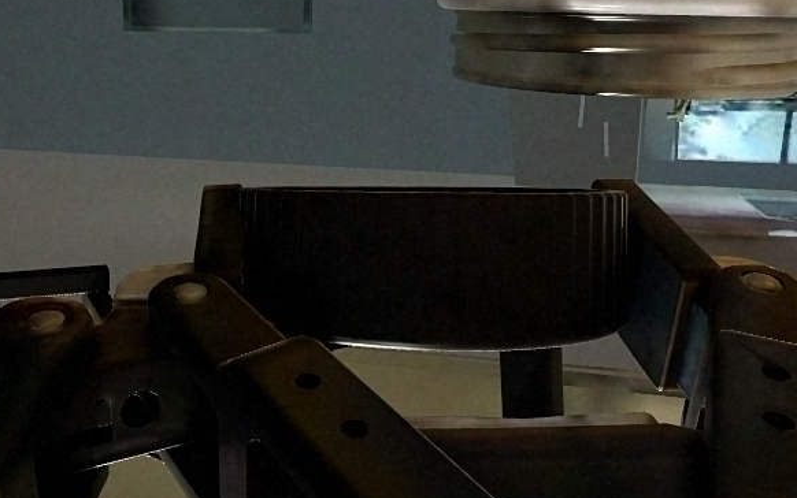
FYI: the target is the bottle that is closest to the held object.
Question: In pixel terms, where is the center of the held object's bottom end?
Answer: (424, 188)
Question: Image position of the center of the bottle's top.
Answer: (613, 82)
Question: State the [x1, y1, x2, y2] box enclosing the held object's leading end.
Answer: [236, 185, 628, 193]
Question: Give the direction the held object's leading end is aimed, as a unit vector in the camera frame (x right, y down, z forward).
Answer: [0.01, -1.00, -0.01]
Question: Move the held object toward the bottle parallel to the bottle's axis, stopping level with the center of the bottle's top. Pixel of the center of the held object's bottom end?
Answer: (430, 81)
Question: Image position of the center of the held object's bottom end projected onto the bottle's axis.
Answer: (603, 185)
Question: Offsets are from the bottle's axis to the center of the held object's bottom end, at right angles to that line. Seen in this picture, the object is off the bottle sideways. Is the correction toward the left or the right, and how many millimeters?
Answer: Toward the right, 31 mm
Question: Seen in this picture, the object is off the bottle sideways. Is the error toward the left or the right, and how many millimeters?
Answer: Toward the left, 31 mm
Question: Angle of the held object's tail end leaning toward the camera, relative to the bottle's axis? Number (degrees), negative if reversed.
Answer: 10.4
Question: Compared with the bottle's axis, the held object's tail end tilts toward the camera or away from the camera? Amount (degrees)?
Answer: Toward, 10.4°
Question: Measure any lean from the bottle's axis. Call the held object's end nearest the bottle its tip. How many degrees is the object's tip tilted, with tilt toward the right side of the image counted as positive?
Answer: -3.7°
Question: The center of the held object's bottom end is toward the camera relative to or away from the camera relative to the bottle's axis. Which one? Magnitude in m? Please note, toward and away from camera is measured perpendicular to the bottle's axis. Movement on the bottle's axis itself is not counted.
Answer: Toward, 0.015 m
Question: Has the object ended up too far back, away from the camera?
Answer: No
